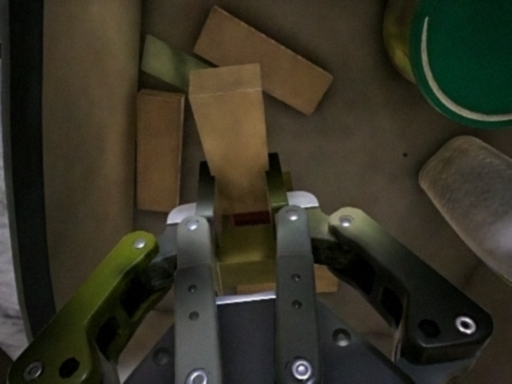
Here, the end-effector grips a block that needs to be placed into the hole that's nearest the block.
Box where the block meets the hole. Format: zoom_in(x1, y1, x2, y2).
zoom_in(100, 0, 370, 270)
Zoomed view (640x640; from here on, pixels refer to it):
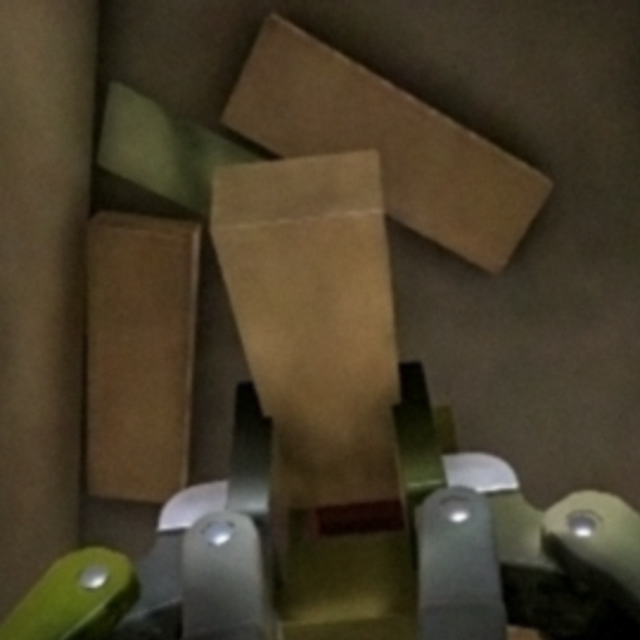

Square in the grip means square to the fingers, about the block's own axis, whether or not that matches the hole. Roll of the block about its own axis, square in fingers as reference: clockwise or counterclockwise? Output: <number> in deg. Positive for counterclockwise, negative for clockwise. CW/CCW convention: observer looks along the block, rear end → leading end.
-1

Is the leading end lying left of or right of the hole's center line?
Left

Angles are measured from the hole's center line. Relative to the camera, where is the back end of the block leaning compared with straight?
Away from the camera

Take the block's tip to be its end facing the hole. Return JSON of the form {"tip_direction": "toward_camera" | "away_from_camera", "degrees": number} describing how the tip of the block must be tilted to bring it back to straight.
{"tip_direction": "away_from_camera", "degrees": 7}

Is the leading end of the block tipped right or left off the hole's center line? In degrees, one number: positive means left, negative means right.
-2

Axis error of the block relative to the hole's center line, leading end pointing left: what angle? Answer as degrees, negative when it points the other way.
-2

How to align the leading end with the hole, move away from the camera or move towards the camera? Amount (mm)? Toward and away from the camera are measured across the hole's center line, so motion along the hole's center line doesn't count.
Towards, 5 mm

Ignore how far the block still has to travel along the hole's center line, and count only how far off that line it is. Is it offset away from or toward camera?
Away

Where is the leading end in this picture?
(348, 476)

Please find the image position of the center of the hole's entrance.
(369, 499)

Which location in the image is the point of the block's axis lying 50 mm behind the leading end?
(318, 310)

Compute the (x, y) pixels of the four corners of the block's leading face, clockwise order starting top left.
(289, 454), (403, 443), (409, 499), (290, 510)

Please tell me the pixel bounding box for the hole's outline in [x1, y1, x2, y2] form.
[307, 463, 433, 537]

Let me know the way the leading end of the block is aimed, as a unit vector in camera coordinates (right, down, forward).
[0.08, 0.58, 0.81]

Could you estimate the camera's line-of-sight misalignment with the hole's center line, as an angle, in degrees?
26°

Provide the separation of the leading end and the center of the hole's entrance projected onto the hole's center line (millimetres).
2 mm

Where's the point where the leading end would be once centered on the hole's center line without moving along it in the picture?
(368, 495)

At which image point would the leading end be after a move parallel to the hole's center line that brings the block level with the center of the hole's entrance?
(348, 480)
